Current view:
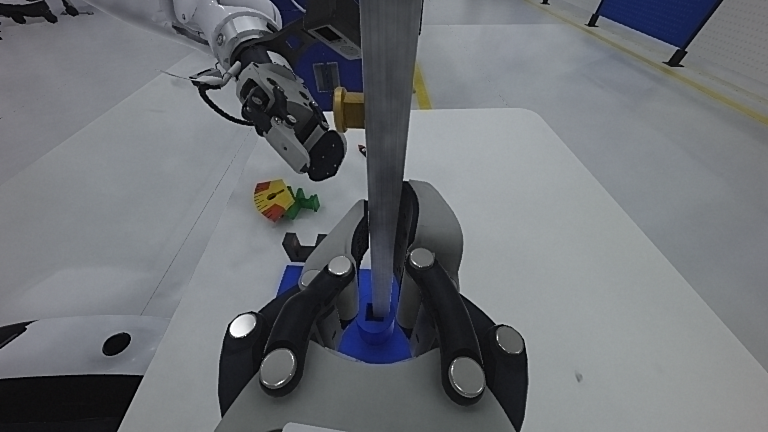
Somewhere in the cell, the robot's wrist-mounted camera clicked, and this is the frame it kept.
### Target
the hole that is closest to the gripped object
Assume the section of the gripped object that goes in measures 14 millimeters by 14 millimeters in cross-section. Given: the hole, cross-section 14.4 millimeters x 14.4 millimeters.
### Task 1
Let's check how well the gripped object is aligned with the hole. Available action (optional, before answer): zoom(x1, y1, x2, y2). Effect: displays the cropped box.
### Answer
zoom(330, 270, 430, 370)
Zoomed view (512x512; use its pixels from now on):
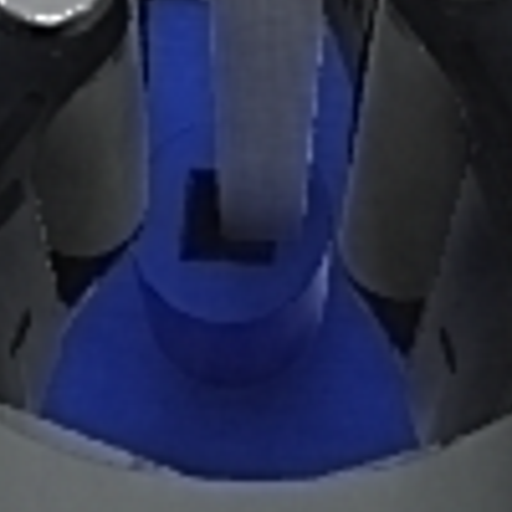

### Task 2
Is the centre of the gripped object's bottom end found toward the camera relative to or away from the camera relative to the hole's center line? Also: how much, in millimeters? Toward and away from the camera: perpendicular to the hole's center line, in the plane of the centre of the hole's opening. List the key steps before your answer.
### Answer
Lower end at [262, 200], hole at [229, 215]
Gap along the axis ≈ 0.9 mm
Pushed straight in, it lands at [262, 202]
Its miss has a component of 11.7 px away from the camera
Scale that way ≈ 5.68 px/mm
Offset = 11.7 / 5.68 = 2.1 mm
Answer: Away, 2.1 mm

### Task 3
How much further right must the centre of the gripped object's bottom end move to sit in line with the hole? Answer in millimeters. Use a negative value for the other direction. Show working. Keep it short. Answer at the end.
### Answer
Lower end at [262, 200], hole at [229, 215]
Gap along the axis ≈ 0.9 mm
Pushed straight in, it lands at [262, 202]
Its miss has a component of 33.2 px right
Scale that way ≈ 5.68 px/mm
Offset = 33.2 / 5.68 = 5.8 mm
Answer: -5.8

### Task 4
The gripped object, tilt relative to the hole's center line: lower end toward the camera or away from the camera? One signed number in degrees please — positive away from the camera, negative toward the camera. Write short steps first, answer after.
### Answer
Lower end at [262, 200]
50 mm back along its center line: [266, 82]
If it were straight, that would be at [261, 73]
The difference has a component of 9.8 px toward the camera
At about 6.38 px/mm, that's 9.8 / 6.38 = 1.5 mm
Its rear end leans asin(1.5 / 50) = 2° that way, so its lower end points away from the camera
Answer: +2

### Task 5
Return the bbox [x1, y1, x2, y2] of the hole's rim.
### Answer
[182, 170, 275, 262]

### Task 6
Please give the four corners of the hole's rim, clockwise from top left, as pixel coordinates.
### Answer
[190, 170], [275, 175], [270, 262], [182, 257]

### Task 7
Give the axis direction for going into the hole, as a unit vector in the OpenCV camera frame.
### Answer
[0.00, 0.65, 0.76]

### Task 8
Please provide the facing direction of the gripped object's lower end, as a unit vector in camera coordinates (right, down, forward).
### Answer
[-0.02, 0.63, 0.78]

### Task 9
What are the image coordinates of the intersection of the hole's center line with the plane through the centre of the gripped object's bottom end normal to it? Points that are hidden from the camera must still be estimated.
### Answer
[229, 213]

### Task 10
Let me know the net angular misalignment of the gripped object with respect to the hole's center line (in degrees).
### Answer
2°
